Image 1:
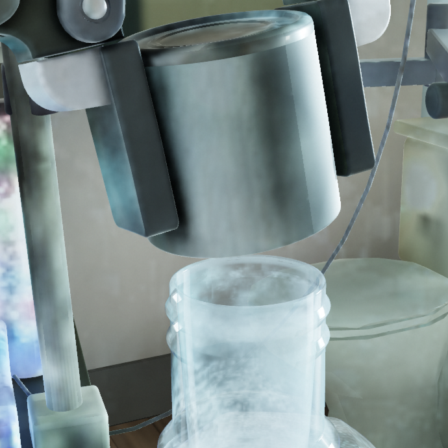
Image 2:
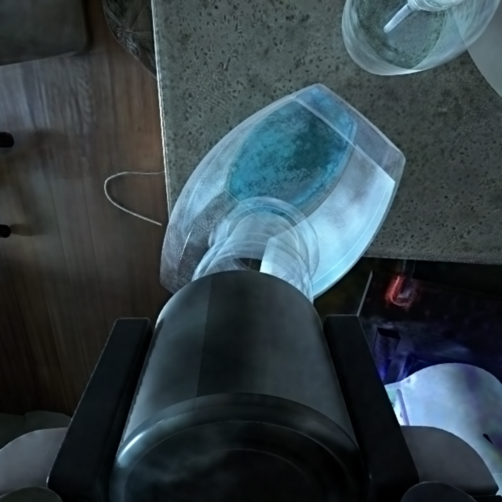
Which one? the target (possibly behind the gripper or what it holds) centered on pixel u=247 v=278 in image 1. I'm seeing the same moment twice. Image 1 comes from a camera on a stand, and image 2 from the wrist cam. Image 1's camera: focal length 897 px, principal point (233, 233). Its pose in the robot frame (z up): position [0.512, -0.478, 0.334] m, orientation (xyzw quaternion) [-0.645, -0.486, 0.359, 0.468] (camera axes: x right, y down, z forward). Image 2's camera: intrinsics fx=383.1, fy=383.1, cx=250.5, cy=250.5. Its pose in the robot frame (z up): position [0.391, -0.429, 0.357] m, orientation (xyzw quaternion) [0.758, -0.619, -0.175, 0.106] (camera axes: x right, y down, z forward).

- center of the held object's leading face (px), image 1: (243, 219)
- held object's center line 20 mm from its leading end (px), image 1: (229, 132)
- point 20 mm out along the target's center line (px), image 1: (247, 190)
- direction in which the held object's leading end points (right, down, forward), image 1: [0.15, 0.92, 0.36]
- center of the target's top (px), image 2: (247, 308)
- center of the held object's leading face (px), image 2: (239, 343)
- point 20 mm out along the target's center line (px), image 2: (235, 352)
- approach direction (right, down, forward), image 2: [0.13, -0.38, 0.92]
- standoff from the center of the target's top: 12.8 mm
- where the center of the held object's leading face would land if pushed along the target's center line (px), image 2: (246, 316)
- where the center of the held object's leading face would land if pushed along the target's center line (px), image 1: (243, 274)

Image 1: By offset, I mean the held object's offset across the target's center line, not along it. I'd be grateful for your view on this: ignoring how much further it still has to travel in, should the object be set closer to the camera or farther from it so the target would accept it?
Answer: closer

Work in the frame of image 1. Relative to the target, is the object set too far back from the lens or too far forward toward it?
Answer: Too far back from the lens, 2.5 mm.

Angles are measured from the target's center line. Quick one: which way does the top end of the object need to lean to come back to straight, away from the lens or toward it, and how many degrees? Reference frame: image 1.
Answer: Away from the lens, 4°

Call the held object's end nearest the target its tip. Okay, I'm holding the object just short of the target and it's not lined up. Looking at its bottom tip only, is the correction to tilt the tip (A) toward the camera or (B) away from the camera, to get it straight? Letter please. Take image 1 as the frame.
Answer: A

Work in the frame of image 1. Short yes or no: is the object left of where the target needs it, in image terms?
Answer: Yes

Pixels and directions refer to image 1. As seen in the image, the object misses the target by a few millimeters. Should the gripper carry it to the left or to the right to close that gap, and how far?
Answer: To the right, 0.9 mm
